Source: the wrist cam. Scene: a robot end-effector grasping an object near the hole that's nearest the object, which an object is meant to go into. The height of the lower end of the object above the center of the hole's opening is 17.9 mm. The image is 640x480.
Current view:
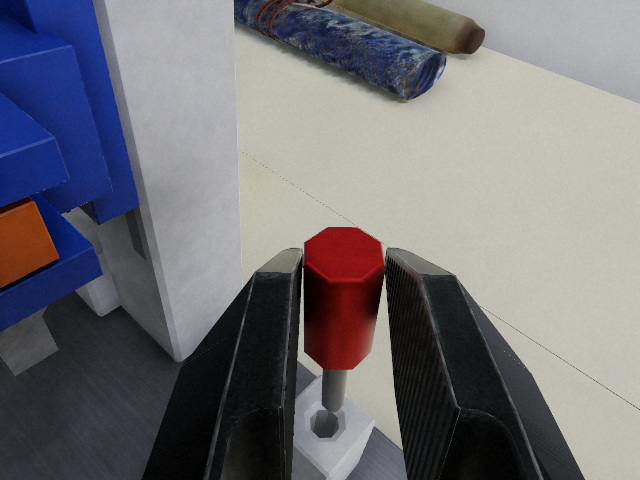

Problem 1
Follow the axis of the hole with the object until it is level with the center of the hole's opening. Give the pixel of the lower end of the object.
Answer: (325, 435)

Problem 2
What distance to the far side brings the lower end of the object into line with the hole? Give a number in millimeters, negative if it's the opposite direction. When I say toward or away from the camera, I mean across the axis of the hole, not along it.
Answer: 4

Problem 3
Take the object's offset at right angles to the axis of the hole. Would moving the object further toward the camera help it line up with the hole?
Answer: No

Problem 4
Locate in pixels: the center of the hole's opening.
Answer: (325, 420)

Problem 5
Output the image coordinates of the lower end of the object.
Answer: (331, 408)

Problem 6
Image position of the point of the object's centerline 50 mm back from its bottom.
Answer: (340, 295)

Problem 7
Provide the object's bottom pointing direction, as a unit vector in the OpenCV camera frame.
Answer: [-0.02, 0.72, 0.69]

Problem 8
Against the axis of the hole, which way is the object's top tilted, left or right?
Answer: left

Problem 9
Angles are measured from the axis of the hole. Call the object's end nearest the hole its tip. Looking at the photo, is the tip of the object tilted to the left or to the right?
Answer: To the right.
